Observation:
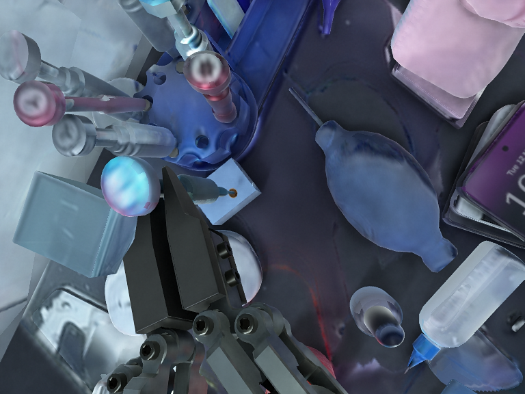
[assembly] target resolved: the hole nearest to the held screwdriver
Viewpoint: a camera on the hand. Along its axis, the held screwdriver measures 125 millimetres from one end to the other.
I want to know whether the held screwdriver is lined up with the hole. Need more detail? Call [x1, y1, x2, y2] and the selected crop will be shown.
[200, 140, 300, 240]
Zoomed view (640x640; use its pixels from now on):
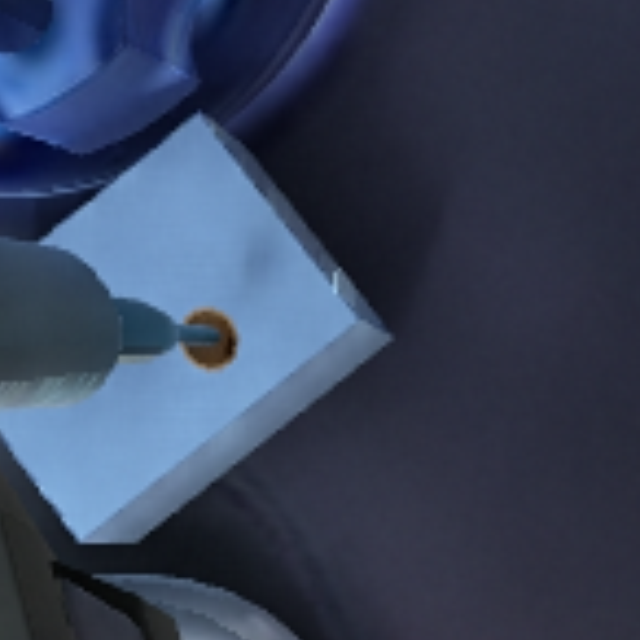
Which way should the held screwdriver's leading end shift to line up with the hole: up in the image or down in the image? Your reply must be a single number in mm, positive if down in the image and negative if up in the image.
0
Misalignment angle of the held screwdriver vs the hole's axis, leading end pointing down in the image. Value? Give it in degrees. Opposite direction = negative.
-3
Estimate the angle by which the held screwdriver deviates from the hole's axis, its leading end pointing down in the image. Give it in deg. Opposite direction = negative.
-3
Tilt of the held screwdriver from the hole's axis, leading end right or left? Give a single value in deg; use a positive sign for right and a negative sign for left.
5
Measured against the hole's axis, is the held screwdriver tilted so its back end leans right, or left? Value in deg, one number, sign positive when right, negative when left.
-5
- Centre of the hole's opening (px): x=209, y=339
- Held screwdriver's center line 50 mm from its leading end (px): x=32, y=324
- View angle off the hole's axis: 13°
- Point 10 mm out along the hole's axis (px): x=187, y=331
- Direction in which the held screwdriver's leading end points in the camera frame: [0.22, 0.01, 0.98]
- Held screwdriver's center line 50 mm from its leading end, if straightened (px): x=87, y=287
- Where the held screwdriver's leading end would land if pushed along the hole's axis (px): x=229, y=340
